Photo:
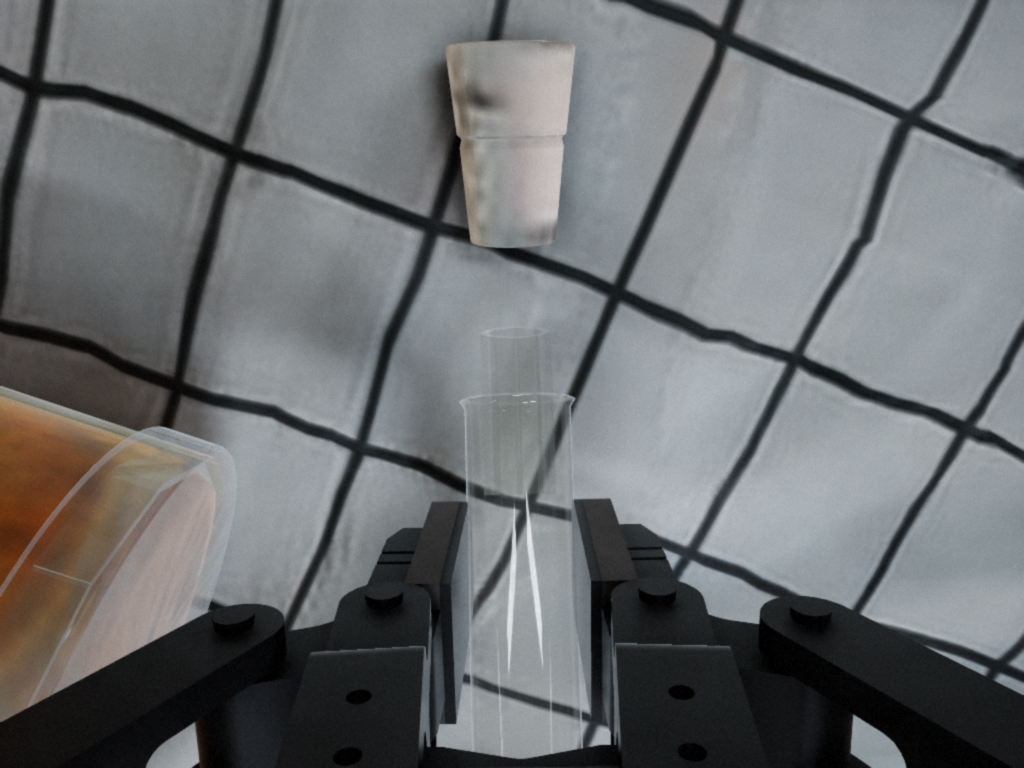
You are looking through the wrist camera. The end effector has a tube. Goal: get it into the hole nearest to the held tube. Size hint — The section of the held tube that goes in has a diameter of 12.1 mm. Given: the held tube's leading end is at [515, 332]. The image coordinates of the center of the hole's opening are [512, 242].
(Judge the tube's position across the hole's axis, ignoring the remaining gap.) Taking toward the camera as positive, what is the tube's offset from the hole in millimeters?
-2.2 mm
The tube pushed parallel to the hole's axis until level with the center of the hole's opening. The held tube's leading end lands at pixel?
[514, 240]
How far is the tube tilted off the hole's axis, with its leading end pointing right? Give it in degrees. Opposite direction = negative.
-1
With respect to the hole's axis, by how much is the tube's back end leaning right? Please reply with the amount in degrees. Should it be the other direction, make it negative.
1
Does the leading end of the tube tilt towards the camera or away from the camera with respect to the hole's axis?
away
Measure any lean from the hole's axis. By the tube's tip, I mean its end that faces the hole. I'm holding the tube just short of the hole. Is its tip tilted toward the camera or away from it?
Away from the camera.
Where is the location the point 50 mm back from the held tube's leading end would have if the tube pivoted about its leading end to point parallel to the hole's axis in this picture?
[519, 574]
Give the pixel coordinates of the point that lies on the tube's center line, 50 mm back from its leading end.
[523, 611]
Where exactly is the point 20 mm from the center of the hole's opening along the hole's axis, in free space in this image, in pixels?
[514, 352]
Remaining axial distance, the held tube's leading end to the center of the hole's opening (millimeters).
16.8 mm
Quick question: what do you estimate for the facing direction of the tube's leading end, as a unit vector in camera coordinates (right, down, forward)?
[-0.03, -0.99, 0.11]
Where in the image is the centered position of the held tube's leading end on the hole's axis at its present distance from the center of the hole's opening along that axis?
[514, 335]
